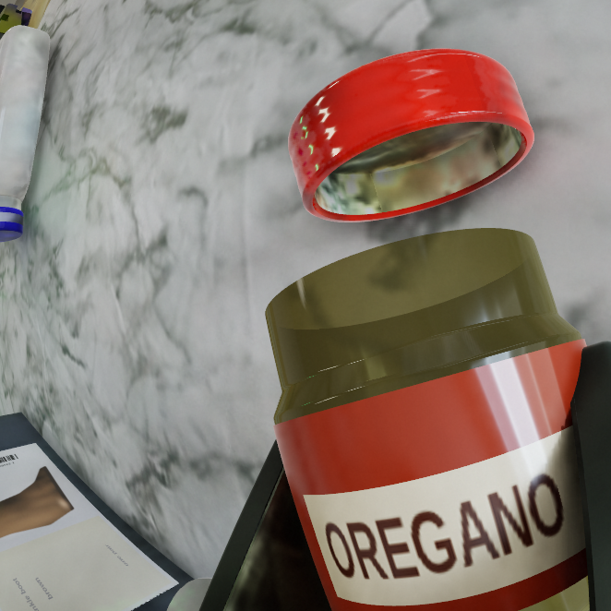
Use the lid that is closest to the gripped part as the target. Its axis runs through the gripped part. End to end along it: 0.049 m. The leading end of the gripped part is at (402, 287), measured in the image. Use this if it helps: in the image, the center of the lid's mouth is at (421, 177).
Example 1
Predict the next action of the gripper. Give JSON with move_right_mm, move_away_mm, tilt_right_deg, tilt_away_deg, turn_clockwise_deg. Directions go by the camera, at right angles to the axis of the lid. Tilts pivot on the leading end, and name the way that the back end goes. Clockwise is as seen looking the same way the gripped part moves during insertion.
{"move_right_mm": 8.1, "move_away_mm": 13.6, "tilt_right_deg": 1, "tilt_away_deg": 7, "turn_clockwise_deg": 0}
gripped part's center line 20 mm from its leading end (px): (439, 421)
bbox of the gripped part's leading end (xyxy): [265, 226, 534, 329]
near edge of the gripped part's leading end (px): (377, 244)
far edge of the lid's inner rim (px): (426, 208)
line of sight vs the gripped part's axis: 76 degrees
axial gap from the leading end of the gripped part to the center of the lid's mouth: 20.2 mm
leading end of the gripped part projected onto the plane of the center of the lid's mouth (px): (366, 163)
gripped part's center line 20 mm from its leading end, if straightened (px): (442, 418)
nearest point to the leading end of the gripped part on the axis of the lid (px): (454, 282)
